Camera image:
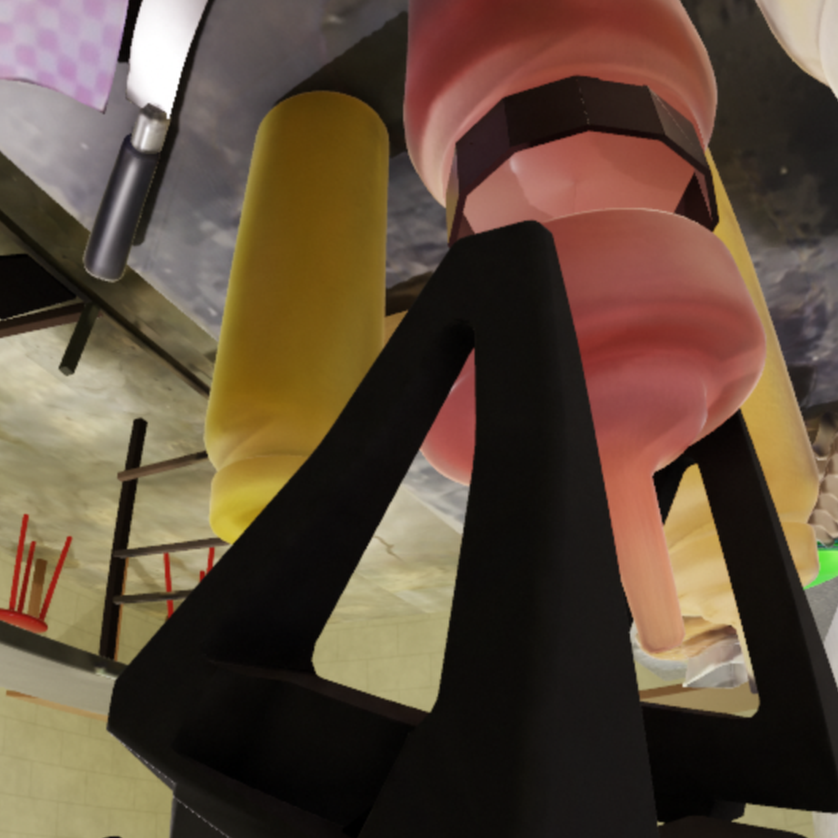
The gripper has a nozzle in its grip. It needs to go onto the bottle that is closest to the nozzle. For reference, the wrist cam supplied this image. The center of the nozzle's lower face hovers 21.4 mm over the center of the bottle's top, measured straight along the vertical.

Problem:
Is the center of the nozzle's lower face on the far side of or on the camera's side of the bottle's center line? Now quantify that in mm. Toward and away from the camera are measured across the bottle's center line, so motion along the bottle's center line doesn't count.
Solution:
Camera's side, 1.8 mm
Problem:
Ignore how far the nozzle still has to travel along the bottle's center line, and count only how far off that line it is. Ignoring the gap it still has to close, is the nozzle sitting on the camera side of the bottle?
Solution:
Yes
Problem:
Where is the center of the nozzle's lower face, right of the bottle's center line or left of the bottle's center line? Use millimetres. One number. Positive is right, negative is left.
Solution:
-5.6
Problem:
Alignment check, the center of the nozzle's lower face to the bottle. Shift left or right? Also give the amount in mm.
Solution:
Right, 5.6 mm
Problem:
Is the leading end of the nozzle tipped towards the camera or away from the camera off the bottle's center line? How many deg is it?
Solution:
Away, 1°
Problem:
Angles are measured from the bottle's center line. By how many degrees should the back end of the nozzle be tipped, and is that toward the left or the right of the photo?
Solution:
7°, toward the left.
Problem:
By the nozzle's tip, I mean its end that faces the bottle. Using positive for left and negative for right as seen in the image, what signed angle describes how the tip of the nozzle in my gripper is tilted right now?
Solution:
7°
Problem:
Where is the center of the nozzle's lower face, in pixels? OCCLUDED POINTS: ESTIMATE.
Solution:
(571, 327)
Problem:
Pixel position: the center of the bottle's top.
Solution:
(587, 232)
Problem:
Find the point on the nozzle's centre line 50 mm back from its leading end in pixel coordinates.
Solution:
(655, 622)
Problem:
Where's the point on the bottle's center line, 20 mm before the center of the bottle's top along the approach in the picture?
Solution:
(604, 320)
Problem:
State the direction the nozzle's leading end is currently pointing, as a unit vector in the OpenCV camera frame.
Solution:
[-0.15, -0.78, 0.60]
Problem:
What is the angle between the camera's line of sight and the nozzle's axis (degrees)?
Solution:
54°
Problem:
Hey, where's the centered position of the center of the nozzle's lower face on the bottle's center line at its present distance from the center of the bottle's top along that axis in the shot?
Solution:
(605, 327)
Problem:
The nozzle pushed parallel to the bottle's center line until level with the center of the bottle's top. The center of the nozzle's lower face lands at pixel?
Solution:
(555, 230)
